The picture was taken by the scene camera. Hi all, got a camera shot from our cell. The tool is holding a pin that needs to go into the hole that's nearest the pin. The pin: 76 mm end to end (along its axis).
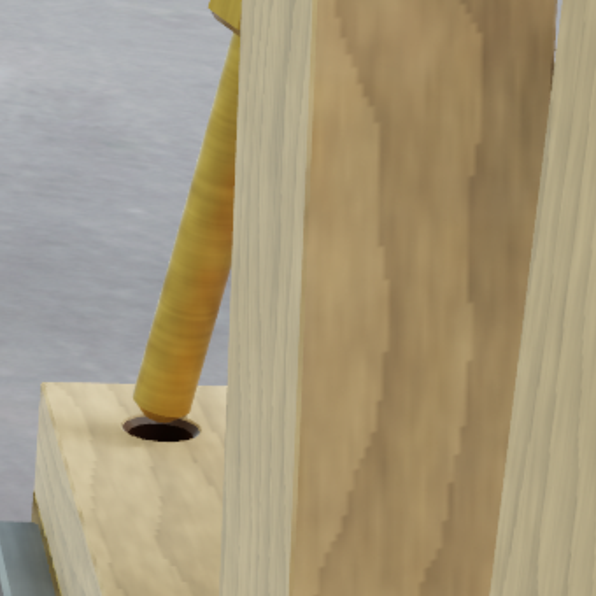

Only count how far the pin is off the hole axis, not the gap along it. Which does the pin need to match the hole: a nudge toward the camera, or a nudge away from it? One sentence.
It needs a nudge away from the camera.
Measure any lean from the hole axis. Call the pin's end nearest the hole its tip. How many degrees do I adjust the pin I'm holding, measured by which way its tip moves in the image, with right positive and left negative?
10°
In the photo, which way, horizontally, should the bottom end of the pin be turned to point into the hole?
Right
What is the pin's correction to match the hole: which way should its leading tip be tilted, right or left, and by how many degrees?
Right, 10 degrees
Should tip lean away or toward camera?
toward
